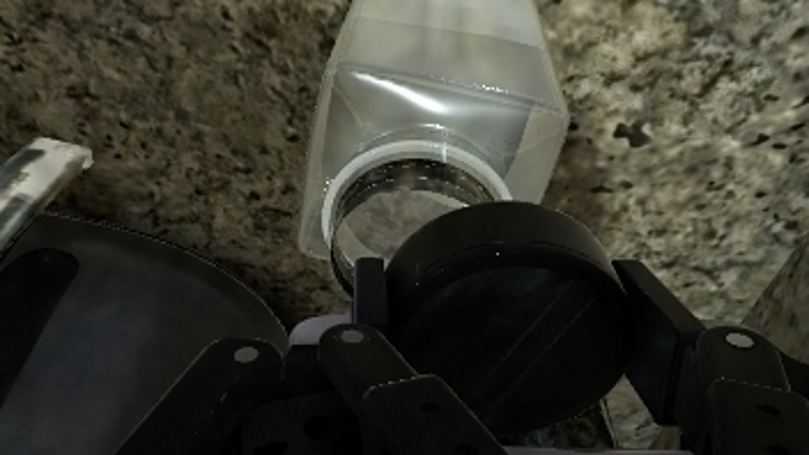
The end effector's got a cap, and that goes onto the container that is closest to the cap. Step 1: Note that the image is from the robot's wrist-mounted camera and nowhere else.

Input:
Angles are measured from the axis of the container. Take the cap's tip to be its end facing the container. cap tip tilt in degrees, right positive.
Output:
-6

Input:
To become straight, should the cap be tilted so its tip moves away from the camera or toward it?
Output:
It should be tilted so its tip moves toward the camera.

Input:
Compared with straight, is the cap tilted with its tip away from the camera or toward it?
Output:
It's tilted with its tip away from the camera.

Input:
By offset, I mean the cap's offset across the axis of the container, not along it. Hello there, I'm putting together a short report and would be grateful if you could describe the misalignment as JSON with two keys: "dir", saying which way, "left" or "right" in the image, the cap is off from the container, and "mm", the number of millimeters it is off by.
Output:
{"dir": "right", "mm": 19.9}

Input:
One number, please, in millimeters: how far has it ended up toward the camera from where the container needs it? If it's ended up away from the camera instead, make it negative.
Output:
+4.1 mm

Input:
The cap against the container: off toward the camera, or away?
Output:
toward the camera
